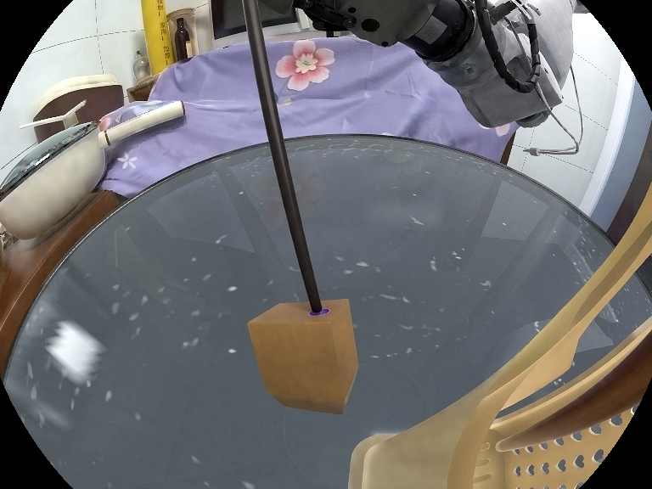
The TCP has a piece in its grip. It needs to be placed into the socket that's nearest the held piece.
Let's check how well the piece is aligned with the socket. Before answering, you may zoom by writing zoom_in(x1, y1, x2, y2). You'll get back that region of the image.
zoom_in(280, 230, 380, 330)
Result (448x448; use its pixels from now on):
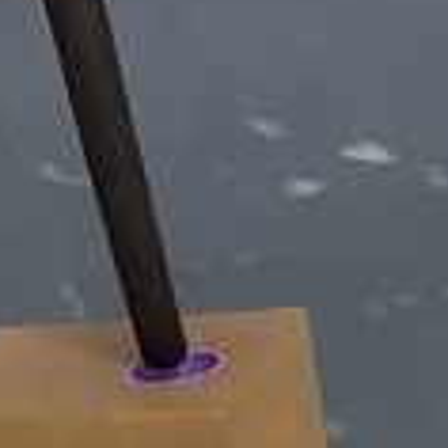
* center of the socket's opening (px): [174, 366]
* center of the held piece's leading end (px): [167, 364]
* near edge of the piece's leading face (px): [169, 372]
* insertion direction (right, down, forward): [0.17, 0.99, 0.03]
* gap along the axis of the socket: 0 mm
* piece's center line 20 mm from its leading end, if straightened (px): [120, 101]
